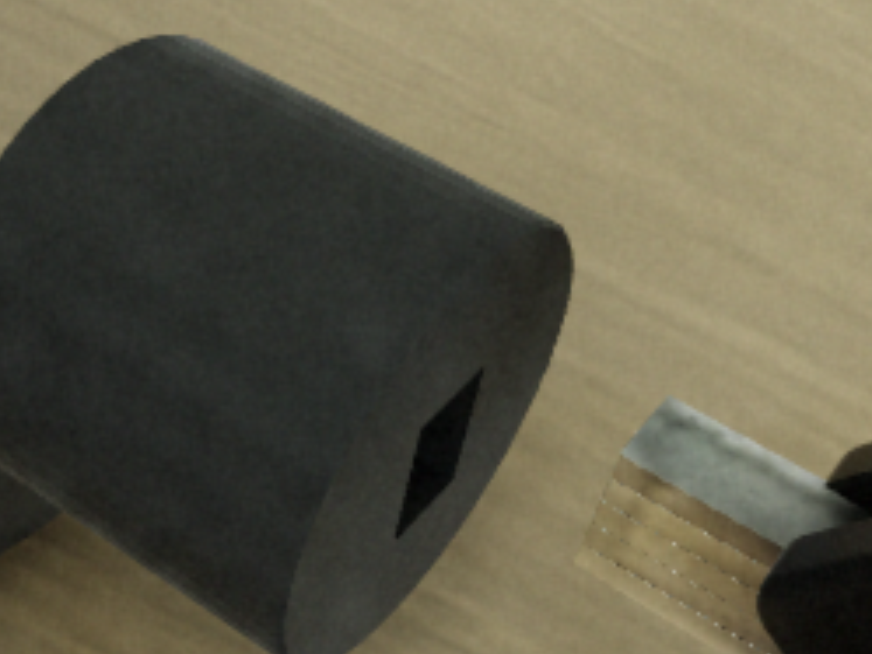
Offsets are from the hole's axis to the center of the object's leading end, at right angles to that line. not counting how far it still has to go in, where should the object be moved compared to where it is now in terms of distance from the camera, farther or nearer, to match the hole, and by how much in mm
farther, 5.0 mm

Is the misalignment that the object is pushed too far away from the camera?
No

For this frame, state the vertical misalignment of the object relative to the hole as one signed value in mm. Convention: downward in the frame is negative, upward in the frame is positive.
+6.9 mm

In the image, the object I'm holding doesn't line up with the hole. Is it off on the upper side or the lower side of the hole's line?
upper

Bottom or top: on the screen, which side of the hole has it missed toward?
top
